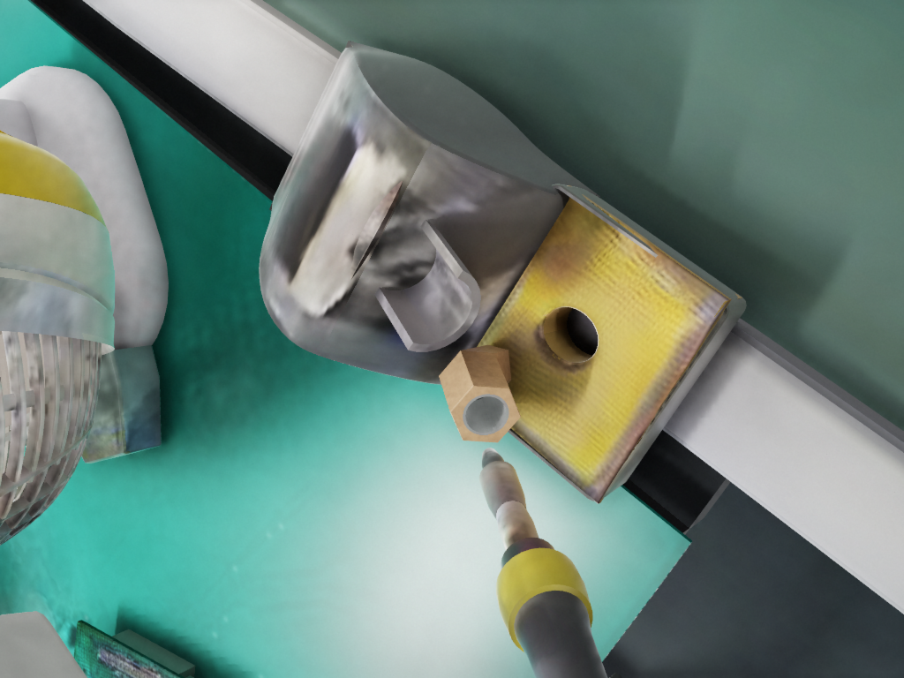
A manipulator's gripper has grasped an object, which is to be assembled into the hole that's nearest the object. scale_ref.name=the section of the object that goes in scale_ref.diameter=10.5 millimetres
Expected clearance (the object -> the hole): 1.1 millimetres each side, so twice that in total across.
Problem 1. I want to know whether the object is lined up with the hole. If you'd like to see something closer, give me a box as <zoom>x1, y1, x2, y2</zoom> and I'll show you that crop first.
<zoom>370, 390, 580, 600</zoom>
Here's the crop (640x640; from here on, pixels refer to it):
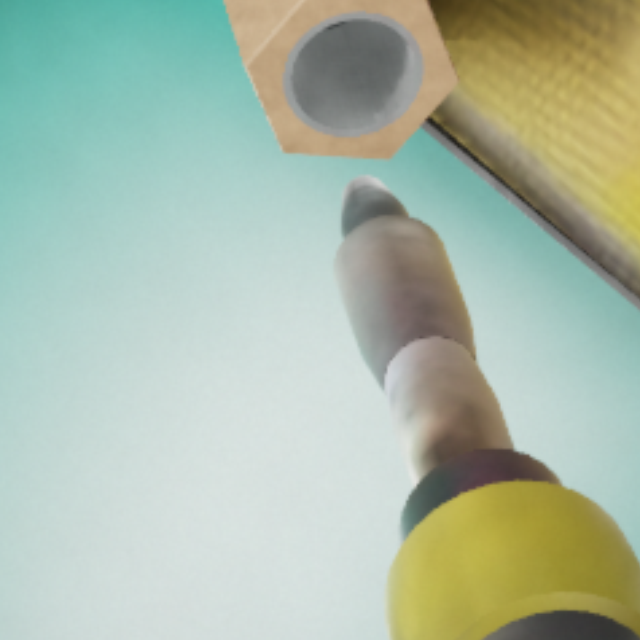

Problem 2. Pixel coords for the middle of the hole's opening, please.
(353, 74)

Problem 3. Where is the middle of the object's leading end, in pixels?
(360, 186)

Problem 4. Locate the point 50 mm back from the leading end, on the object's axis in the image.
(461, 459)

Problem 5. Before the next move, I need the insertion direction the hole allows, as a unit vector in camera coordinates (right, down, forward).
[-0.15, -0.43, 0.89]

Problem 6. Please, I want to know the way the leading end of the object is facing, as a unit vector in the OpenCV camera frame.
[-0.13, -0.35, 0.93]

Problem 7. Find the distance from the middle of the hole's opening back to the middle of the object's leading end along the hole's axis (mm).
19.7 mm

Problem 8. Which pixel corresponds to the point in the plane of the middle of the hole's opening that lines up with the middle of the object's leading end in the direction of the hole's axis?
(324, 85)

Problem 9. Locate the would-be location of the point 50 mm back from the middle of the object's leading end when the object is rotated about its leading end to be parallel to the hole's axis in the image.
(473, 504)

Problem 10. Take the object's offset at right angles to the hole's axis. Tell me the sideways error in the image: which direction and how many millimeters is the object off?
Left, 3.1 mm

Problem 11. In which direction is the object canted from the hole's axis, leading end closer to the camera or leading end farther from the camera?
farther

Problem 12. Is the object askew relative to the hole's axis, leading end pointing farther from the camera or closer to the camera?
farther
